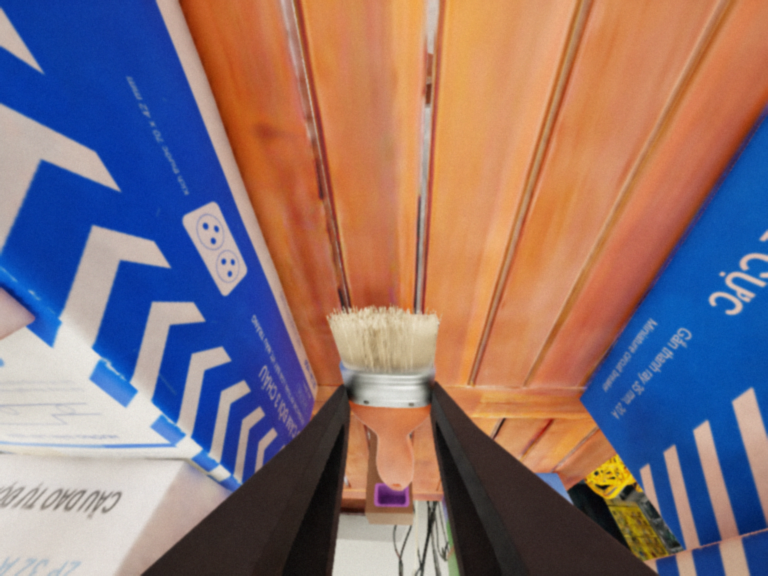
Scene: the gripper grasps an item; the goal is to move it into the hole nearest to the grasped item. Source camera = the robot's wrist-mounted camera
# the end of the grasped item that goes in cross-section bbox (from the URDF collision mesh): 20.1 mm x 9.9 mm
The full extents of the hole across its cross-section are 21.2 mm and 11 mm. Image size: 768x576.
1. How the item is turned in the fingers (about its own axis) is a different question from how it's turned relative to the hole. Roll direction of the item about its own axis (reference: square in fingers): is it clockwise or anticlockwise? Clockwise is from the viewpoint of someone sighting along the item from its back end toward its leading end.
Clockwise
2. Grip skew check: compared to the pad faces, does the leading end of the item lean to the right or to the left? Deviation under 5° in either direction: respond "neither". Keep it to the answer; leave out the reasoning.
neither
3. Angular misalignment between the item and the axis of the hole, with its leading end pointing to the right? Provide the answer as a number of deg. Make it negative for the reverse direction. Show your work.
Leading end at (397, 484)
50 mm back along its center line: (395, 456)
If it were straight, that would be at (394, 456)
The difference has a component of 0.1 px to the right
At about 1.71 px/mm, that's 0.1 / 1.71 = 0.1 mm
Its back end leans asin(0.1 / 50) = 0° that way
So: 0
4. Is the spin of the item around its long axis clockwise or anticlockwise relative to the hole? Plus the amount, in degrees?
3° clockwise
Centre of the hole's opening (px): (391, 494)
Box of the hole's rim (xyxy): [377, 485, 405, 504]
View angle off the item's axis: 15°
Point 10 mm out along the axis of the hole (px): (391, 490)
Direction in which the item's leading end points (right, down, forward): [0.06, 0.81, 0.58]
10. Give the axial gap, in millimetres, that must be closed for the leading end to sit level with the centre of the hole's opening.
Hard to tell when looking along the axis: probably 13 to 38 mm. A look from the side would settle it.
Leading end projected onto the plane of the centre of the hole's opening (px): (398, 494)
